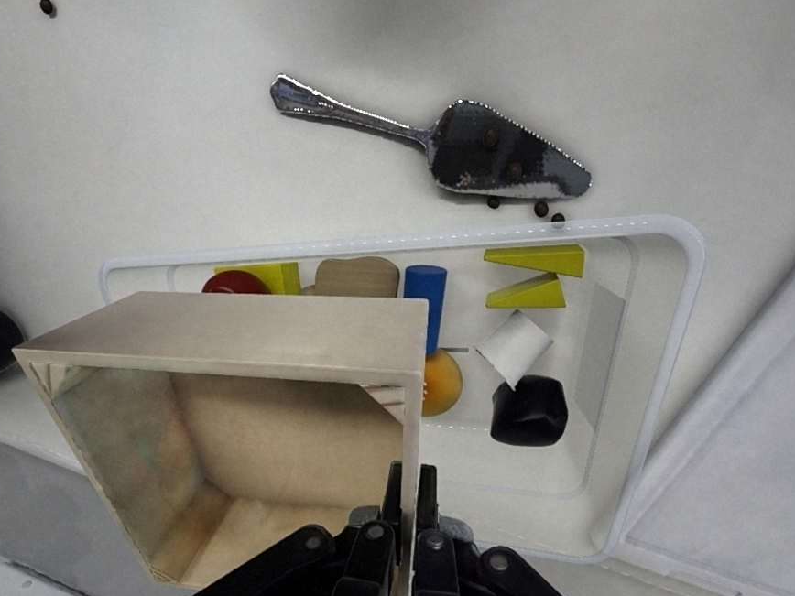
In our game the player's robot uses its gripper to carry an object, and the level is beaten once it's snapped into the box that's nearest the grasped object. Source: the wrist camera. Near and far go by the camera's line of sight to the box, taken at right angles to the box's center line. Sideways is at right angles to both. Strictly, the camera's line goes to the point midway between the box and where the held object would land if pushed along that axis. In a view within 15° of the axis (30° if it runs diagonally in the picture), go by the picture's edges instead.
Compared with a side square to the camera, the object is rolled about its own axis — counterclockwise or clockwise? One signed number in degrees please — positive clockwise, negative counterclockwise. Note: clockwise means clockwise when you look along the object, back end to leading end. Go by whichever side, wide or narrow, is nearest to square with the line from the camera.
-29
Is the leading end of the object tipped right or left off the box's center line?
left
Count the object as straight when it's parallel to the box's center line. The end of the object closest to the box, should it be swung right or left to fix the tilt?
It should be swung right.
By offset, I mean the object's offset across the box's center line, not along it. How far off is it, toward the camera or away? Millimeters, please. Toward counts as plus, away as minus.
+11 mm
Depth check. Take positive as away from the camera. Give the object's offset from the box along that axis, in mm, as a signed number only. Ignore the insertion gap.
-11
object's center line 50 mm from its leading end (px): (258, 487)
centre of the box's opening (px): (346, 413)
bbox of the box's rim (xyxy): [98, 230, 700, 561]
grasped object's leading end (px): (295, 418)
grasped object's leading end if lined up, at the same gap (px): (318, 454)
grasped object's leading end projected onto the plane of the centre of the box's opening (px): (327, 382)
